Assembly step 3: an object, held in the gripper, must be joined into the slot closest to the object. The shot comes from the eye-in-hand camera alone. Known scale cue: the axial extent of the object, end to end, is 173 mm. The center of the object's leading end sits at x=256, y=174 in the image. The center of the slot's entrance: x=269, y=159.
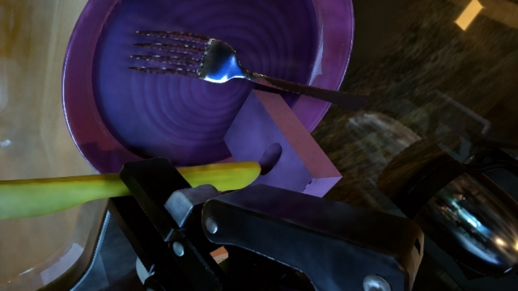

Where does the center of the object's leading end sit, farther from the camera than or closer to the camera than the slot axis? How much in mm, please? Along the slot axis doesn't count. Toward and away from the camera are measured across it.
Farther, 1.8 mm

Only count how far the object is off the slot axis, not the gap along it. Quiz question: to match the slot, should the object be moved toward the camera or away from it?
Toward it

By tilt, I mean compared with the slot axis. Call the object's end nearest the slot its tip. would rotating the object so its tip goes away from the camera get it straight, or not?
no

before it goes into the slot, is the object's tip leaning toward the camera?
no

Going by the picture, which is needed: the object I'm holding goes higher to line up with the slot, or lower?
higher

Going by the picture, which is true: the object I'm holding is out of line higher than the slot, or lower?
lower

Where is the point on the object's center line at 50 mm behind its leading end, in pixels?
x=188, y=179

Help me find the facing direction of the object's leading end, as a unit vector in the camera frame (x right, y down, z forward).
[0.68, 0.02, 0.73]

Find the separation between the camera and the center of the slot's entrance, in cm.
19.5 cm

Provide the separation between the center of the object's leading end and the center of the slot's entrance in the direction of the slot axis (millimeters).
9.7 mm

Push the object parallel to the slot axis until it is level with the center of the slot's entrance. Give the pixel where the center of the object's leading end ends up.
x=267, y=173
